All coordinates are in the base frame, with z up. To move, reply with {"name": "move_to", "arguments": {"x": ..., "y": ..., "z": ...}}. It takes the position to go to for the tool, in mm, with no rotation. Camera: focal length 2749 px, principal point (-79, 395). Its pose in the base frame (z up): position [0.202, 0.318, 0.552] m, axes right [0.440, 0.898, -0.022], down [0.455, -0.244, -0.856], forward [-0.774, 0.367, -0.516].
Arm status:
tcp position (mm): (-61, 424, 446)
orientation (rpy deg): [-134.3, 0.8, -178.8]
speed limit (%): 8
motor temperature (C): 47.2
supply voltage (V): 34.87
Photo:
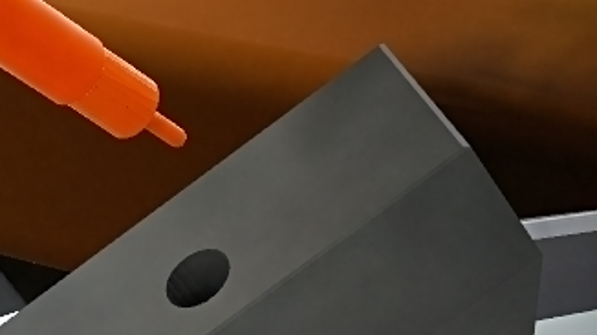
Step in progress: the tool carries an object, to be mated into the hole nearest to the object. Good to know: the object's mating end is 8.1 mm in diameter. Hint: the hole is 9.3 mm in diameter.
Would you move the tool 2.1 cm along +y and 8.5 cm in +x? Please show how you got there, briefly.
Now at (-61, 424, 446)
Move by (85, 21, 0)
x: -61 + 85 = 24
y: 424 + 21 = 445
z: 446 + 0 = 446
Final answer: {"name": "move_to", "arguments": {"x": 24, "y": 445, "z": 446}}

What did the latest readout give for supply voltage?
34.87 V

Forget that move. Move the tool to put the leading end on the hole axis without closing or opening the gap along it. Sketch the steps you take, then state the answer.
Now at (-61, 424, 446)
Move by (0, -8, -5)
x: -61 + 0 = -61
y: 424 - 8 = 416
z: 446 - 5 = 441
Final answer: {"name": "move_to", "arguments": {"x": -61, "y": 416, "z": 441}}
